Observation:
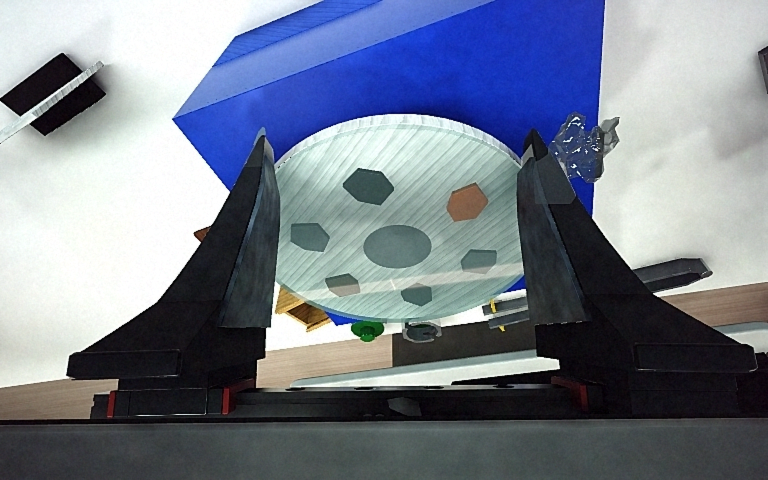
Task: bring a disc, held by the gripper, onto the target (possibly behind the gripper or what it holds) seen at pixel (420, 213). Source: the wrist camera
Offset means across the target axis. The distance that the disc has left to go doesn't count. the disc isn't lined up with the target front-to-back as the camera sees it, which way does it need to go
back, away from the camera
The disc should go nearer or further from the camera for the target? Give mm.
Further, 9 mm.
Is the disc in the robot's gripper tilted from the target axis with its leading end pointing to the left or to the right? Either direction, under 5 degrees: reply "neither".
neither
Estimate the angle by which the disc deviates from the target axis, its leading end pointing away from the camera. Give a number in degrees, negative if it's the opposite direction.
-3
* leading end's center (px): [397, 237]
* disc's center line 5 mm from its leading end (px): [397, 246]
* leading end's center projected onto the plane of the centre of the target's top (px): [395, 200]
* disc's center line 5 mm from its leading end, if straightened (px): [397, 245]
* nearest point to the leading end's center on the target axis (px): [424, 249]
